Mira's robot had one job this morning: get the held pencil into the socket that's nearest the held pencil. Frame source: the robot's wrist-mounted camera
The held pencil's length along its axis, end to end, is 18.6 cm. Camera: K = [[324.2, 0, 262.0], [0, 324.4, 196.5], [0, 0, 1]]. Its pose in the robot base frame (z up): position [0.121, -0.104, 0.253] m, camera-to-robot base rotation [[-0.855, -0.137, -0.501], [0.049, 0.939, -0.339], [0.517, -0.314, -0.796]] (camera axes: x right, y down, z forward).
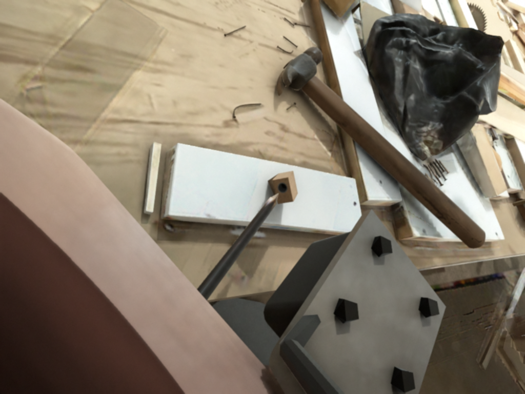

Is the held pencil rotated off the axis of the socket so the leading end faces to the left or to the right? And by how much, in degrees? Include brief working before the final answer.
Leading end at [278, 193]
50 mm back along its center line: [254, 224]
If it were straight, that would be at [263, 213]
The difference has a component of 10.1 px to the left
At about 1.5 px/mm, that's 10.1 / 1.5 = 6.7 mm
Its rear end leans asin(6.7 / 50) = 8° that way, so its leading end points to the right
Final answer: Right, 8 degrees
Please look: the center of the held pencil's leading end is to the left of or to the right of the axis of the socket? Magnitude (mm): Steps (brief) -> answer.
Leading end at [278, 193], socket at [282, 187]
Gap along the axis ≈ 8.9 mm
Pushed straight in, it lands at [280, 190]
Its miss has a component of 1.9 px to the left
Scale that way ≈ 1.22 px/mm
Offset = 1.9 / 1.22 = 1.6 mm
Final answer: Left, 1.6 mm
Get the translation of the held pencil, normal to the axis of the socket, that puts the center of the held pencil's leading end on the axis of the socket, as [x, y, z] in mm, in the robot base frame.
[-0.4, -1.9, 2.4]
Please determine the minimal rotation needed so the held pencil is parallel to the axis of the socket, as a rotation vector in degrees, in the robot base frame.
[10, -8, -3]
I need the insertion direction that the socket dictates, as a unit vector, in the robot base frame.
[-0.63, -0.55, -0.54]
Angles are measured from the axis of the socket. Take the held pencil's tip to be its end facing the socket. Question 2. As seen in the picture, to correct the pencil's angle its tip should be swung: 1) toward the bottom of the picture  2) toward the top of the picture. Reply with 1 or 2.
1
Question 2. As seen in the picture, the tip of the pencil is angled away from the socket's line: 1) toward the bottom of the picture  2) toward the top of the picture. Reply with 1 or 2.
2
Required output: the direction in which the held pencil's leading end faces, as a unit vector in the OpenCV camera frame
[0.36, -0.42, 0.83]
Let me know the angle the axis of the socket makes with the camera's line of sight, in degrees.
17 degrees
